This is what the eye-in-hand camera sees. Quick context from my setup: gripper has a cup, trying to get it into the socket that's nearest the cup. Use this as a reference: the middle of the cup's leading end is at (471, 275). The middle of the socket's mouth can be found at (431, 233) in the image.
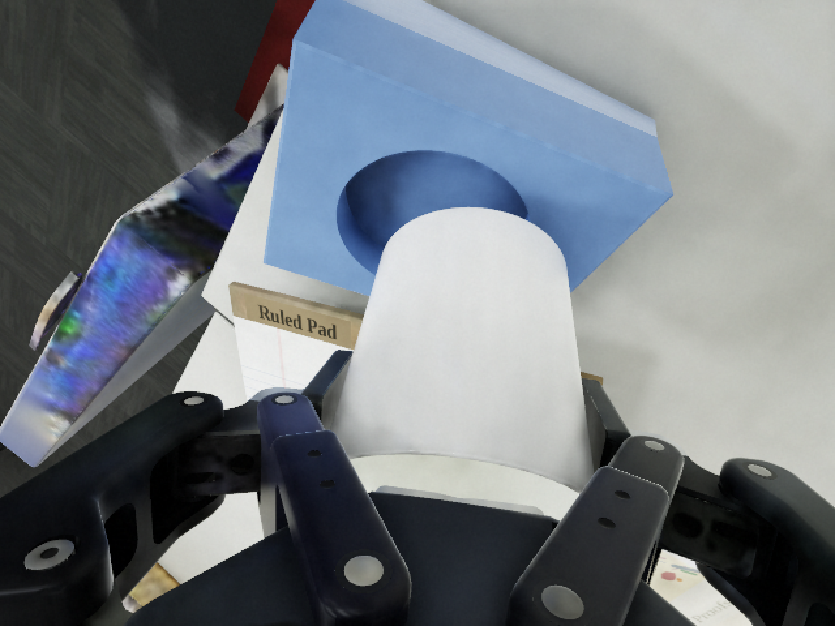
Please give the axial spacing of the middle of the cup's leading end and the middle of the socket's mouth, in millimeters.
10 mm
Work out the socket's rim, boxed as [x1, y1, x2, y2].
[336, 150, 530, 293]
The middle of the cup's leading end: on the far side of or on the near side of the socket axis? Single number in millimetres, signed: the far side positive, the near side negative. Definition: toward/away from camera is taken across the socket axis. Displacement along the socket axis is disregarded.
9
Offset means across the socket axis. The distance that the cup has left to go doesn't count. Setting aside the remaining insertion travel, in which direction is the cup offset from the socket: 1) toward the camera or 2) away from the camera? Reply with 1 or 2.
2
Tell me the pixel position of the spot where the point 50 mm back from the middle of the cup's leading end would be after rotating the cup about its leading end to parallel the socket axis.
(462, 402)
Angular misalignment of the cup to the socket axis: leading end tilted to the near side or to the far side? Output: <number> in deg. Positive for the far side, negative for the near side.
0
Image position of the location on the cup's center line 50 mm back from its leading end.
(460, 402)
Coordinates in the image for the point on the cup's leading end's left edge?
(381, 265)
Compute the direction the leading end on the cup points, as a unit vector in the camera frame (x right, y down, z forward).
[0.13, -0.80, 0.59]
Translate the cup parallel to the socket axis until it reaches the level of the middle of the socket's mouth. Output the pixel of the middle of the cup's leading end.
(472, 254)
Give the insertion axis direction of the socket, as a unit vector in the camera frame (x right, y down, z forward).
[0.12, -0.80, 0.59]
